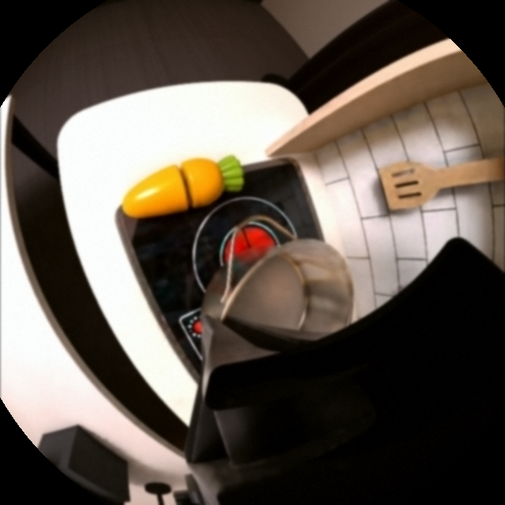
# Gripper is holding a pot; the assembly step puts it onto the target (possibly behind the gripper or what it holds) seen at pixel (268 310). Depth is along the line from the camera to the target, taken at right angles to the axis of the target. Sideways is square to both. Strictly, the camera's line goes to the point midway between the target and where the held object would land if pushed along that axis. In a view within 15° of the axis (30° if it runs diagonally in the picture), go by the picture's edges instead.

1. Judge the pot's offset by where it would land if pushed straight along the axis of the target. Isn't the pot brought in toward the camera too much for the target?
Yes

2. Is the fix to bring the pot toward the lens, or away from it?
Away from the lens, 19.7 mm.

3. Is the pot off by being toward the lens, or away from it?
Toward the lens, 19.7 mm.

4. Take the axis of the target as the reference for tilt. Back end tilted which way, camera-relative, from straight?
Away from the camera.

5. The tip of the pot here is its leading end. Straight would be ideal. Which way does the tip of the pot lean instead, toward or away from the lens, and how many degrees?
Toward the lens, 5°
